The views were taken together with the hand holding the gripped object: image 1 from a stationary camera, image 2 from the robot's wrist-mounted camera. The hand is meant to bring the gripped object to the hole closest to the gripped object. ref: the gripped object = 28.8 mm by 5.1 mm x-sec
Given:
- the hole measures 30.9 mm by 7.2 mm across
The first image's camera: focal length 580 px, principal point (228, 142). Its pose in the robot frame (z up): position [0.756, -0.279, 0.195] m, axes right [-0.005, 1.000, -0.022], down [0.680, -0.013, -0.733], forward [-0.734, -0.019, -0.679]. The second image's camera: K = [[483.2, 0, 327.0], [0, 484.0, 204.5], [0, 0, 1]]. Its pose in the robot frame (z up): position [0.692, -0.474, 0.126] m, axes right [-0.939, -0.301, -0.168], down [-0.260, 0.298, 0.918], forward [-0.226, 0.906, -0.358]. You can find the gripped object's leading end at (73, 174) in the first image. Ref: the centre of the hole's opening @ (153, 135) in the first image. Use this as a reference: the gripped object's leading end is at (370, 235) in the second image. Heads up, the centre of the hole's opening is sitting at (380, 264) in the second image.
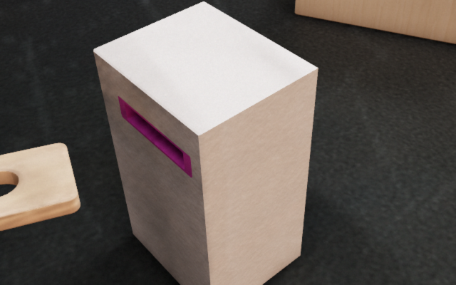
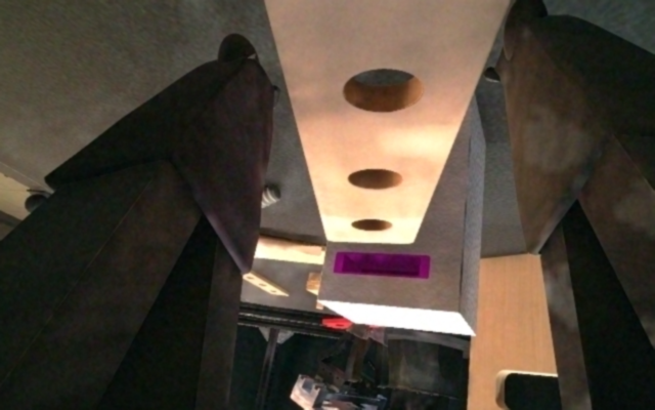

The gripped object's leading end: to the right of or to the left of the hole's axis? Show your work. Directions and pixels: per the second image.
Leading end at (370, 235), hole at (380, 264)
Gap along the axis ≈ 25.8 mm
Pushed straight in, it lands at (391, 258)
Its miss has a component of 11.2 px right
Scale that way ≈ 2.54 px/mm
Offset = 11.2 / 2.54 = 4.4 mm
Answer: right

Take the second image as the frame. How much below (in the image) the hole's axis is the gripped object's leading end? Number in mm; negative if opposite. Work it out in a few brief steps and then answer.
Leading end at (370, 235), hole at (380, 264)
Gap along the axis ≈ 25.8 mm
Pushed straight in, it lands at (391, 258)
Its miss has a component of 4.3 px toward the top of the picture
Scale that way ≈ 2.5 px/mm
Offset = 4.3 / 2.5 = 1.7 mm
Answer: -1.7

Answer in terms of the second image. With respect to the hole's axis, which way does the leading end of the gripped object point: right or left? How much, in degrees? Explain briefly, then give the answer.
Leading end at (370, 235)
50 mm back along its center line: (373, 181)
If it were straight, that would be at (308, 167)
The difference has a component of 61.7 px right
At about 3.88 px/mm, that's 61.7 / 3.88 = 15.9 mm
Its back end leans asin(15.9 / 50) = 19° that way, so its leading end points left
Answer: 19 degrees left

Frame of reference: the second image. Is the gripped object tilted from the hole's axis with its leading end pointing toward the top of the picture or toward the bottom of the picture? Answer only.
up

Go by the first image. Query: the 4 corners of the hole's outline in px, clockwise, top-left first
(124, 102), (182, 152), (184, 170), (127, 119)

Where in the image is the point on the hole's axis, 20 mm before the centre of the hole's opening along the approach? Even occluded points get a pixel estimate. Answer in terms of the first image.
(96, 166)

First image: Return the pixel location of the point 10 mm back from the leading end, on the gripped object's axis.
(38, 182)

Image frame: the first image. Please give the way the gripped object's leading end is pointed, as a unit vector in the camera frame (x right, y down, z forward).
[0.93, -0.22, 0.28]

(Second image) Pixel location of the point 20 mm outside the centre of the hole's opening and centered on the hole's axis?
(363, 247)

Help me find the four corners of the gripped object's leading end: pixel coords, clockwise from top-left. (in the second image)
(329, 227), (411, 229), (412, 244), (328, 241)

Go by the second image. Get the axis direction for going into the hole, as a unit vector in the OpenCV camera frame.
[0.38, 0.40, 0.84]

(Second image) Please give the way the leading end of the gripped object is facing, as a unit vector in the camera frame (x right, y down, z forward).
[0.07, 0.32, 0.95]

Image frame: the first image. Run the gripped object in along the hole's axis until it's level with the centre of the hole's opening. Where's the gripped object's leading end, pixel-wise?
(146, 134)

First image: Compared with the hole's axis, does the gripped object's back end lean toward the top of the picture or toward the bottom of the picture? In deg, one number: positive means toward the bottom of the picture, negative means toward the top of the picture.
-16

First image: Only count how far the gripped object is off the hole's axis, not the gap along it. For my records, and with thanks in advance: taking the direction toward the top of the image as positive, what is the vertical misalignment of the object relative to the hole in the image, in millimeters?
+1.1 mm

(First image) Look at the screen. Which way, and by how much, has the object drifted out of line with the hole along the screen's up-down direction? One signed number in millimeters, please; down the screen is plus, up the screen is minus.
-1.1 mm
